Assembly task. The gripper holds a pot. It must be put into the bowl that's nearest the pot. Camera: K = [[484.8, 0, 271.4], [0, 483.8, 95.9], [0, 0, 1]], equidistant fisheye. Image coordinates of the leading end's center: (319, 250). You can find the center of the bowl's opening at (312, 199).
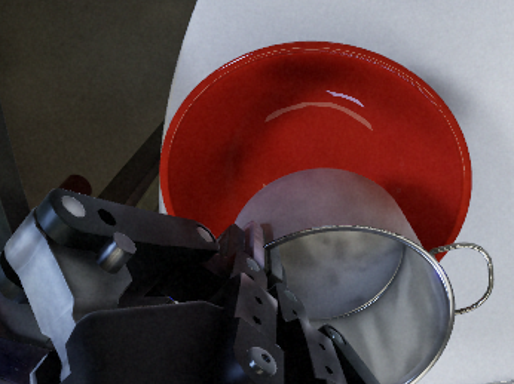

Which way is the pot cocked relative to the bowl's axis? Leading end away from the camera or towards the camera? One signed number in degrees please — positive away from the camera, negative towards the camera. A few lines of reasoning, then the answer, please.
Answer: Leading end at (319, 250)
50 mm back along its center line: (329, 308)
If it were straight, that would be at (312, 322)
The difference has a component of 14.2 px towards the camera
At about 1.65 px/mm, that's 14.2 / 1.65 = 8.6 mm
Its back end leans asin(8.6 / 50) = 10° that way, so its leading end points away from the camera
=> +10
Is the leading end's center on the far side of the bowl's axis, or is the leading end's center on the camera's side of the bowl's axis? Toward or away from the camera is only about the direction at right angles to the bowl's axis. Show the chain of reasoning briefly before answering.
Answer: Leading end at (319, 250), bowl at (312, 199)
Gap along the axis ≈ 14.6 mm
Pushed straight in, it lands at (321, 233)
Its miss has a component of 33.2 px away from the camera
Scale that way ≈ 1.6 px/mm
Offset = 33.2 / 1.6 = 20.8 mm
=> Far side
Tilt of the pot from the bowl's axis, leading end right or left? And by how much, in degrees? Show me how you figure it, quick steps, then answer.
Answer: Leading end at (319, 250)
50 mm back along its center line: (329, 308)
If it were straight, that would be at (312, 322)
The difference has a component of 15.2 px right
At about 2.43 px/mm, that's 15.2 / 2.43 = 6.3 mm
Its back end leans asin(6.3 / 50) = 7° that way, so its leading end points left
=> 7° left
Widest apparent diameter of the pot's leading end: 177 px
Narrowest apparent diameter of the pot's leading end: 152 px
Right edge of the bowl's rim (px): (460, 210)
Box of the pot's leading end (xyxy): [230, 167, 406, 321]
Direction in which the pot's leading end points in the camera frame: [0.01, -0.18, 0.98]
